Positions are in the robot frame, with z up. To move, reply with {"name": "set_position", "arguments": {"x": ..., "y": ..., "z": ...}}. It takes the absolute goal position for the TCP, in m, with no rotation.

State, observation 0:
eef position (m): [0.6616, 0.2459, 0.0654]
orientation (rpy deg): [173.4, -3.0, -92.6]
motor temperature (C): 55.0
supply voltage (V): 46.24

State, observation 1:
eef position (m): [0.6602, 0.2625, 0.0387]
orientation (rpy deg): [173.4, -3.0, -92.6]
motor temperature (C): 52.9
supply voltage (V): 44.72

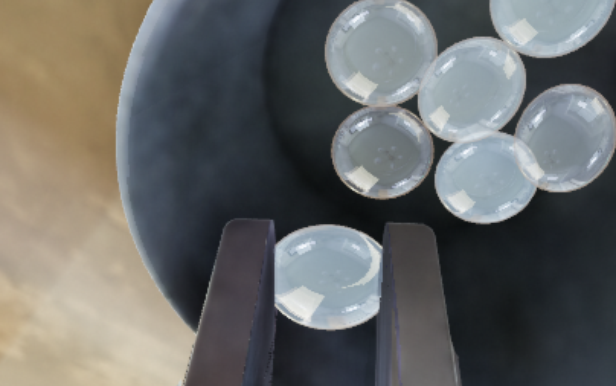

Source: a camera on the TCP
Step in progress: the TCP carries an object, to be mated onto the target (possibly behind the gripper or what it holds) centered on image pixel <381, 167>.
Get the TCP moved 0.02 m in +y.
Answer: {"name": "set_position", "arguments": {"x": 0.6602, "y": 0.2825, "z": 0.0387}}

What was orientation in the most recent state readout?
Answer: [173.4, -3.0, -92.6]
